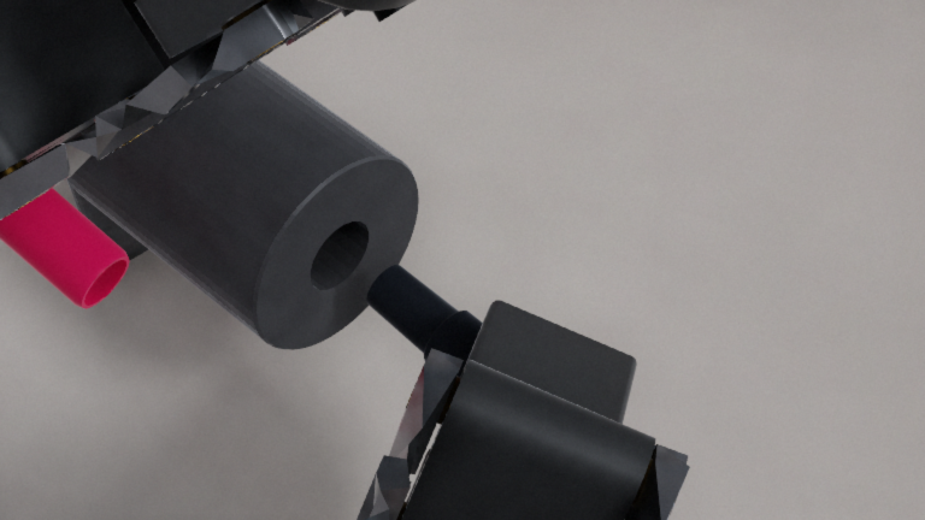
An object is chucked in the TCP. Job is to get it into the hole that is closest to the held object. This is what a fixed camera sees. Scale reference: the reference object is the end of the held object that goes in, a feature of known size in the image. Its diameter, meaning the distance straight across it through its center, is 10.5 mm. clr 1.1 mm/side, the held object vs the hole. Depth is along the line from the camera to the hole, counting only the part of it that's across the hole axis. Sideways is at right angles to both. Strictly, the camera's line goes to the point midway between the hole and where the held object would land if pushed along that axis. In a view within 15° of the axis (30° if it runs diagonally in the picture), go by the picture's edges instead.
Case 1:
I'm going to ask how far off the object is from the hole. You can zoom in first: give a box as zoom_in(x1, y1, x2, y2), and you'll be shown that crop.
zoom_in(270, 140, 520, 390)
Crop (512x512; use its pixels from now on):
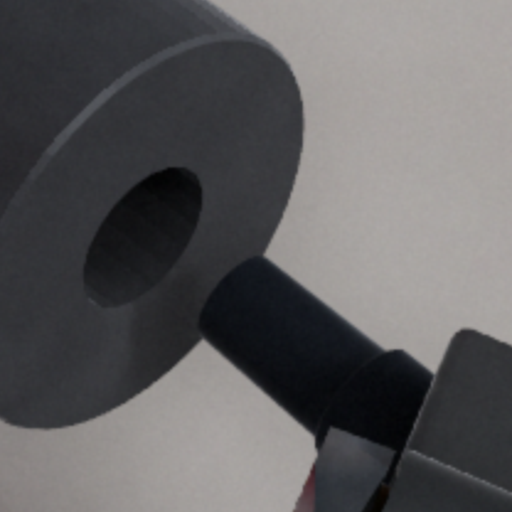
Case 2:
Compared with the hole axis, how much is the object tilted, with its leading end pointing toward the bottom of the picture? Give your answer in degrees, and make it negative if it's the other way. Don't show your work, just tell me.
-3
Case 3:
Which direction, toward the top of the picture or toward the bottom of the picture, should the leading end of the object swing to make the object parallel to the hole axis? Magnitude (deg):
Down, 3°
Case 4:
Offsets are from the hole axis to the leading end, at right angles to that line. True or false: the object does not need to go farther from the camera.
True
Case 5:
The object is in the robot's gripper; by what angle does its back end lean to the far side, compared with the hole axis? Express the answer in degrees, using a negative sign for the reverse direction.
4
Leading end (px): [235, 298]
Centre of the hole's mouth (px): [143, 237]
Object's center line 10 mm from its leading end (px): [326, 373]
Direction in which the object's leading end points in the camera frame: [-0.71, -0.57, 0.41]
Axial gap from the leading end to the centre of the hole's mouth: 8.1 mm
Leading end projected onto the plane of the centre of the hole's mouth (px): [162, 243]
